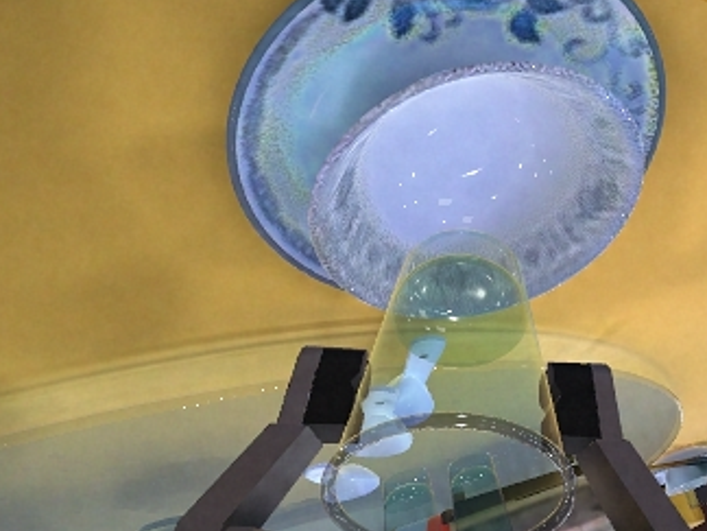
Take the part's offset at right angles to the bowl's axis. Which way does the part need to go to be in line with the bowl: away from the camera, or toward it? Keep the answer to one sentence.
It needs to go toward the camera.
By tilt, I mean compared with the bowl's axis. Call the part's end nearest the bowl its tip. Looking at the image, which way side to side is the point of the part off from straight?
Right
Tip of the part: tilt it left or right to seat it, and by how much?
Left by 10°
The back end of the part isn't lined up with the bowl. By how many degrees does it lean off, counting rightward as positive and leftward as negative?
-10°
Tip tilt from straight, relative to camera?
18° away from the camera.
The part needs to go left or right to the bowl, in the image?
Right
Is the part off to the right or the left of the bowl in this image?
The left
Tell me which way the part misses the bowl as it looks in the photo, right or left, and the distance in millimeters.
Left, 15 millimeters
